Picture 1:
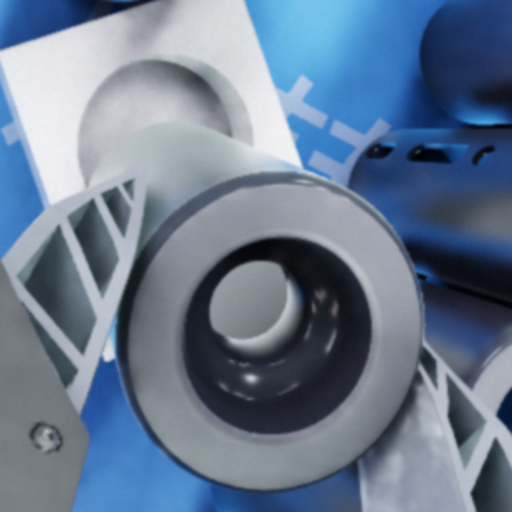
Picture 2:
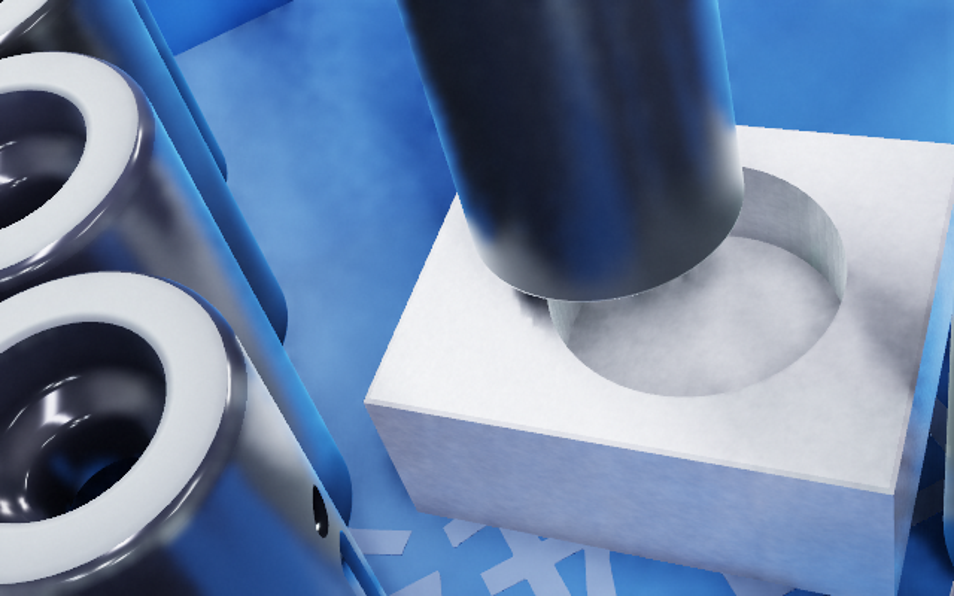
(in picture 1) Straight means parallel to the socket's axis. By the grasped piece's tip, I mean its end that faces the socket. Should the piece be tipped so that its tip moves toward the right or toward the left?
Its tip should move toward the left.
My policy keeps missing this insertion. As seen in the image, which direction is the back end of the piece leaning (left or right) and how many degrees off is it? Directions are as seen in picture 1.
Left, 5 degrees
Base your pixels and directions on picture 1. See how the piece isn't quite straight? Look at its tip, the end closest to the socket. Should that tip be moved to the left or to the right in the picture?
Left
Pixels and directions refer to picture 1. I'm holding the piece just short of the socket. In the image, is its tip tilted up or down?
Up
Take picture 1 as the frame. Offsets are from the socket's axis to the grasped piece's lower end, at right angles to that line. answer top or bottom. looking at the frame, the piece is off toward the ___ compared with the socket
bottom
